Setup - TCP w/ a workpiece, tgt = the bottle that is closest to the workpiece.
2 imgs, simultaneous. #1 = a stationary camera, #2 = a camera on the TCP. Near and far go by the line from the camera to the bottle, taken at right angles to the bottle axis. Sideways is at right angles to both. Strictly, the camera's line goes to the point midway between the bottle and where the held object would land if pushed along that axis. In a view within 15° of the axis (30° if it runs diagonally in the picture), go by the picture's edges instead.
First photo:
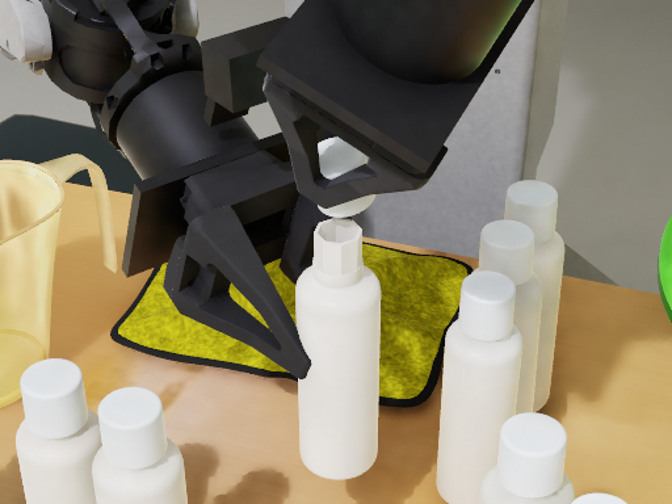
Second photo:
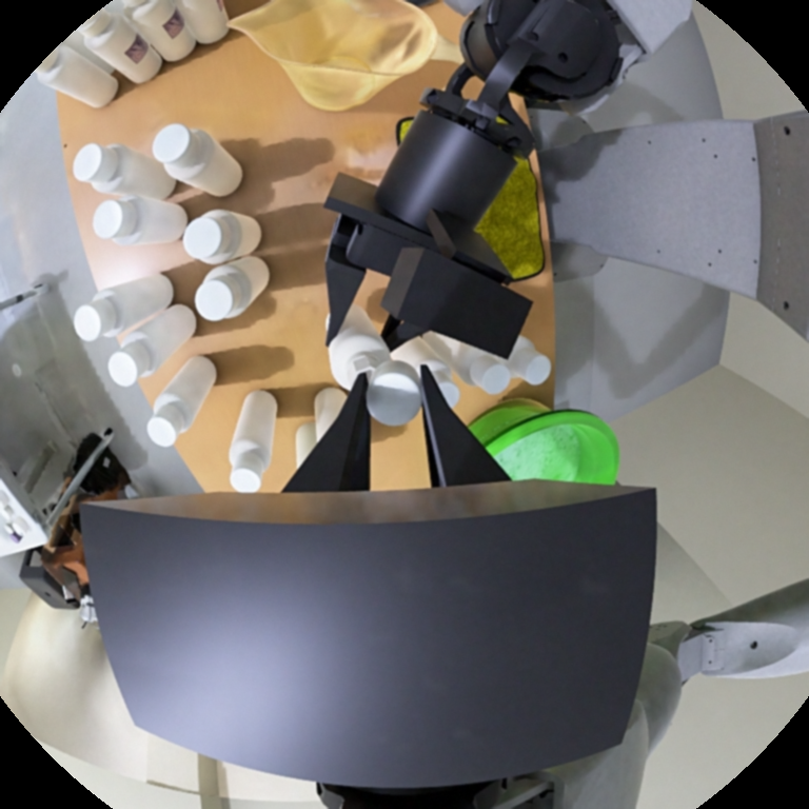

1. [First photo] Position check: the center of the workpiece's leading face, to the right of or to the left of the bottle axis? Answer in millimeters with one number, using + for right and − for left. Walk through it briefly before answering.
Leading end at x=346, y=196, bottle at x=338, y=231
Gap along the axis ≈ 9.2 mm
Pushed straight on, it lands at x=346, y=215
Its miss has a component of 8.5 px right
Scale that way ≈ 2.41 px/mm
Offset = 8.5 / 2.41 = 3.5 mm
Answer: +3.5

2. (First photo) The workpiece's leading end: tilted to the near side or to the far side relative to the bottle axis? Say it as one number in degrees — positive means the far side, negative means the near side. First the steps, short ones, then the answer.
Leading end at x=346, y=196
20 mm back along its center line: x=335, y=160
If it were straight, that would be at x=346, y=155
The difference has a component of 3.8 px to the near side
At about 1.29 px/mm, that's 3.8 / 1.29 = 2.9 mm
Its back end leans asin(2.9 / 20) = 8° that way, so its leading end points to the far side
Answer: +8

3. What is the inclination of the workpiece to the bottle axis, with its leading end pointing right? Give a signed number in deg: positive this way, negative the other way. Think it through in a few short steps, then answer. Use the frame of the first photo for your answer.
Leading end at x=346, y=196
20 mm back along its center line: x=335, y=160
If it were straight, that would be at x=346, y=155
The difference has a component of 11.5 px left
At about 2.48 px/mm, that's 11.5 / 2.48 = 4.6 mm
Its back end leans asin(4.6 / 20) = 13° that way, so its leading end points right
Answer: +13

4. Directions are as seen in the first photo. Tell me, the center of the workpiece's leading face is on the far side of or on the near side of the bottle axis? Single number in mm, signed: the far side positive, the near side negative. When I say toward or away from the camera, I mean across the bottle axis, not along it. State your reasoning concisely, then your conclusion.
The first photo: leading end at x=346, y=196, bottle at x=338, y=231
The second photo: leading end at x=395, y=384, bottle at x=369, y=384
Let g be the gap along the axis, d the offset away from the first photo's camera, and s the offset to the right in the first photo
s ≈ 3.5 mm
In the first photo it looks 14.1 mm out along the axis: 0.82 g + 0.57 d = 14.1
In the second photo it looks 12.1 mm across the axis (right is positive): 0.97 d + 0.26 s = 12.1
Solving: g = 9.2 mm, d = 11.5 mm
Answer: +11.5
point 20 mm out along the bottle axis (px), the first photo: x=338, y=189
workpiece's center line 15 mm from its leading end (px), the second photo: x=394, y=394
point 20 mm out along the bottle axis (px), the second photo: x=376, y=402
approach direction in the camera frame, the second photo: [-0.25, -0.46, 0.85]
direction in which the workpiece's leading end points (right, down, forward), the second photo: [0.00, -0.37, 0.93]
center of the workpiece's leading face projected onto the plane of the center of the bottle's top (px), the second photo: x=391, y=377
